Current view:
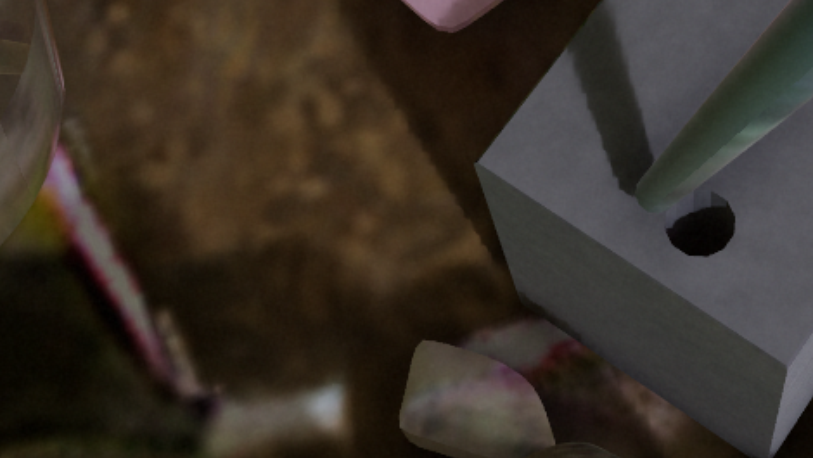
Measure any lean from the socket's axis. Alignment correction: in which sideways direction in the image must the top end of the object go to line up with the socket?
Left
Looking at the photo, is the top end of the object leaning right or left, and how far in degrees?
Right, 17°
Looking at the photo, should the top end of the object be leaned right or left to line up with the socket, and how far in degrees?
Left, 17°
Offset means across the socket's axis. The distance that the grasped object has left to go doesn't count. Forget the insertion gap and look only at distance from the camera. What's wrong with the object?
Too far from the camera.
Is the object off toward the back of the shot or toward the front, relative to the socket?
Toward the back
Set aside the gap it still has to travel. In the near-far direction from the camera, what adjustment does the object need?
Move it nearer the camera.
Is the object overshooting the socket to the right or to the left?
left
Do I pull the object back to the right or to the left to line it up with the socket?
right
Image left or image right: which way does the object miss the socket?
Image left
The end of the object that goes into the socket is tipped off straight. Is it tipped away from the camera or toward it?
away
